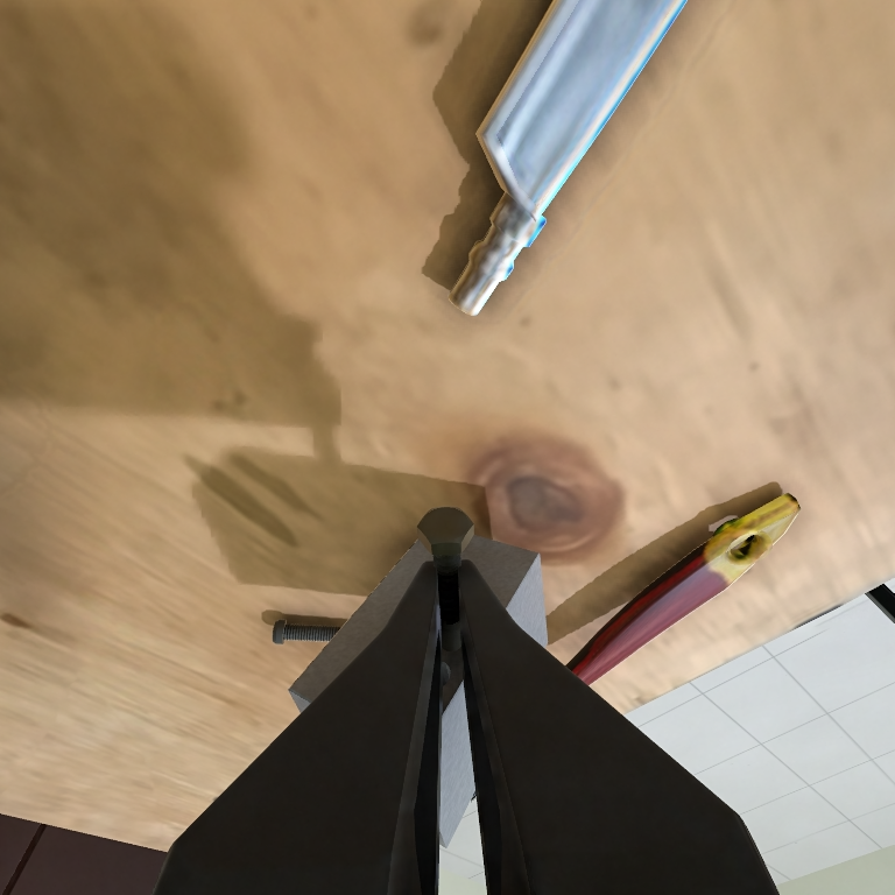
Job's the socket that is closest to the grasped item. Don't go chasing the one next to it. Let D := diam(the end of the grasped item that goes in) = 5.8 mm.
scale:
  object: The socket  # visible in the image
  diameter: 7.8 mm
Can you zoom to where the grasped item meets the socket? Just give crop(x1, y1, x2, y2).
crop(360, 520, 550, 710)
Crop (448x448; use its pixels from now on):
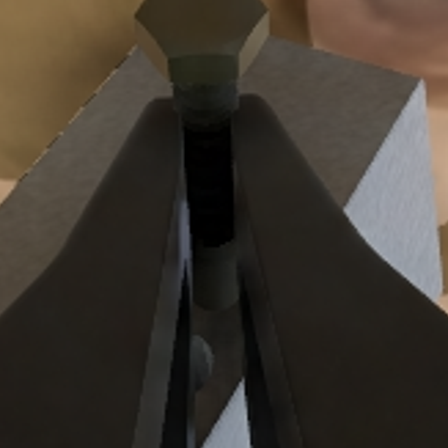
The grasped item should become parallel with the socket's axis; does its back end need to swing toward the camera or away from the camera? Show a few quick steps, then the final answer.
Leading end at (215, 288)
30 mm back along its center line: (205, 95)
If it were straight, that would be at (164, 77)
The difference has a component of 26.4 px toward the camera
At about 7.66 px/mm, that's 26.4 / 7.66 = 3.4 mm
Its back end leans asin(3.4 / 30) = 7° that way, so its leading end points away from the camera
Final answer: away
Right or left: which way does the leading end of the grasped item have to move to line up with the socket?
left
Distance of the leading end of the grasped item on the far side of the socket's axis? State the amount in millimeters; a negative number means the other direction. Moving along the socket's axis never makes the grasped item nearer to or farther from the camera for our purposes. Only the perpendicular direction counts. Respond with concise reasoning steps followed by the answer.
Leading end at (215, 288), socket at (174, 365)
Gap along the axis ≈ 2.6 mm
Pushed straight in, it lands at (219, 303)
Its miss has a component of 45.8 px away from the camera
Scale that way ≈ 8.35 px/mm
Offset = 45.8 / 8.35 = 5.5 mm
Final answer: 5.5
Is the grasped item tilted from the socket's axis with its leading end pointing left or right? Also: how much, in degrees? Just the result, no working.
left, 6°
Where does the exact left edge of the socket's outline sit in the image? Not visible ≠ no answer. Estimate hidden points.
(135, 377)
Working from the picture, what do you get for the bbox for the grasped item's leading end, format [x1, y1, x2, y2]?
[187, 263, 243, 313]
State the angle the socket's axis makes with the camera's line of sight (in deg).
36°
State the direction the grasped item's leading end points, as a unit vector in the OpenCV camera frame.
[0.03, 0.80, 0.60]
